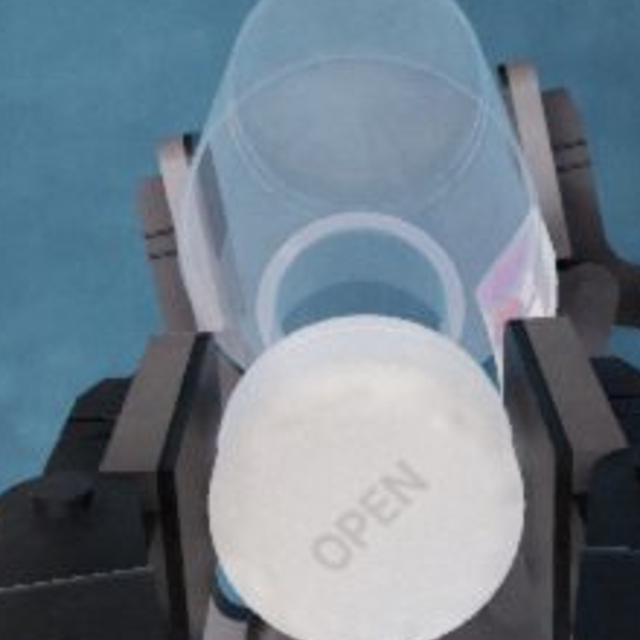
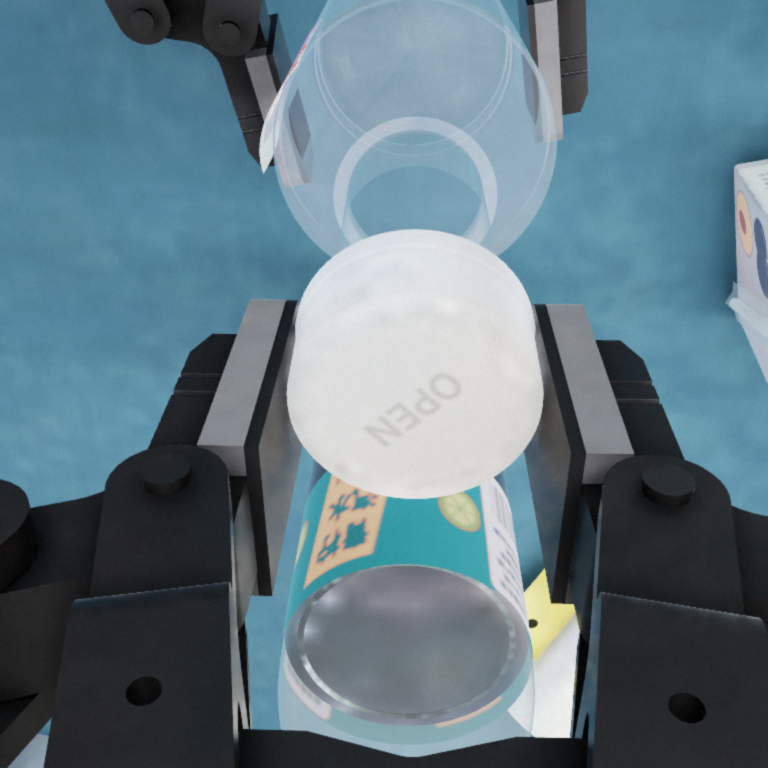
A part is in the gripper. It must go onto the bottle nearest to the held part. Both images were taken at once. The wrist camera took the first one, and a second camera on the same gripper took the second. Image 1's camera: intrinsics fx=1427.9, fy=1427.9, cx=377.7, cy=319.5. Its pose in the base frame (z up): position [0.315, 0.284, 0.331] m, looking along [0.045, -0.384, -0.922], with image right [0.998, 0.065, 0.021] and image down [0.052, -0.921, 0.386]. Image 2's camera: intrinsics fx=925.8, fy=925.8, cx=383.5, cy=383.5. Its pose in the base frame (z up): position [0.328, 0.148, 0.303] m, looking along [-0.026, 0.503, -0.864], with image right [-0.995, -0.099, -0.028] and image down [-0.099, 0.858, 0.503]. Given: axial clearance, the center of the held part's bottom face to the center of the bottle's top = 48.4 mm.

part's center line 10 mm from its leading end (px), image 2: [414, 377]
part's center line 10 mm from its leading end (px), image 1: [366, 490]
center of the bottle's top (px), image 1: [361, 314]

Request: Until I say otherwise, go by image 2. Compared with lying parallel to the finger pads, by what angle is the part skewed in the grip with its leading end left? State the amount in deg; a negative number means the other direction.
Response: 0
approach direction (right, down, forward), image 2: [0.03, -0.50, 0.86]
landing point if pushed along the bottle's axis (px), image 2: [414, 215]
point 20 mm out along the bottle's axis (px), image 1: [363, 372]
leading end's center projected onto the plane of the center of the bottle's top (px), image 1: [360, 296]
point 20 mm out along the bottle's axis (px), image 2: [414, 241]

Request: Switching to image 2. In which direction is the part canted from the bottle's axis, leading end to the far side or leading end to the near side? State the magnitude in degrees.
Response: 7° to the near side

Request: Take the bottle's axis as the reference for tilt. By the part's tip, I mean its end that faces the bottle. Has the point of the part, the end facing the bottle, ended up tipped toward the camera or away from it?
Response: Toward the camera
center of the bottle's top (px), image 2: [414, 201]
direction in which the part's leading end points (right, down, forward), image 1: [-0.02, -0.28, 0.96]
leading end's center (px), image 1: [365, 455]

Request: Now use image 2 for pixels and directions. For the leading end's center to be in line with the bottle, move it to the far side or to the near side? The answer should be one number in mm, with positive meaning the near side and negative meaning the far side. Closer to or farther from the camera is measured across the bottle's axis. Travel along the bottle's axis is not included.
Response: 3
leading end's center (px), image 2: [414, 335]
